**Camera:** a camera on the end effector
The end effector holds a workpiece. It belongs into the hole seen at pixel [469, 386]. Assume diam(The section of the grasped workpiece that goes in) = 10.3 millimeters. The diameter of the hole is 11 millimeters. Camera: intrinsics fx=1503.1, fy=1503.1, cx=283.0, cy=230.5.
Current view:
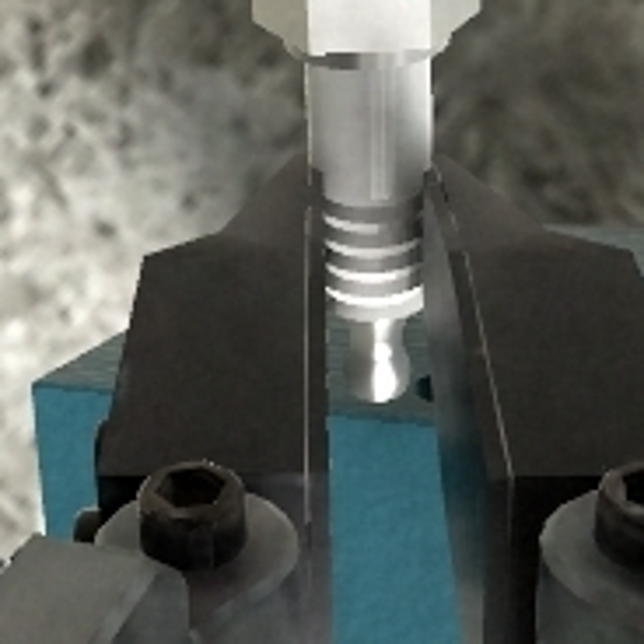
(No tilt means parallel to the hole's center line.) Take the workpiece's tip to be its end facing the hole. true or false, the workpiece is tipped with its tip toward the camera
false
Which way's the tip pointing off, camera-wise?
Away from the camera.
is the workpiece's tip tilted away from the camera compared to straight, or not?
yes
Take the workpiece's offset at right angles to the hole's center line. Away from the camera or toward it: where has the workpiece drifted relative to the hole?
Toward it
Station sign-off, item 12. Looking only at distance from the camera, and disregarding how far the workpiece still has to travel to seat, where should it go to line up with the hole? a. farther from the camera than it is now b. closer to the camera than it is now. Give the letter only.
a
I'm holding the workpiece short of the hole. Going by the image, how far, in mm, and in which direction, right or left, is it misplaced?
8.7 mm, left
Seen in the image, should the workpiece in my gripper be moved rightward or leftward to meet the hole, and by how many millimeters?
Rightward, 8.7 mm
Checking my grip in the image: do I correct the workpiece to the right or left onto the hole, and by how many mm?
Right, 8.7 mm
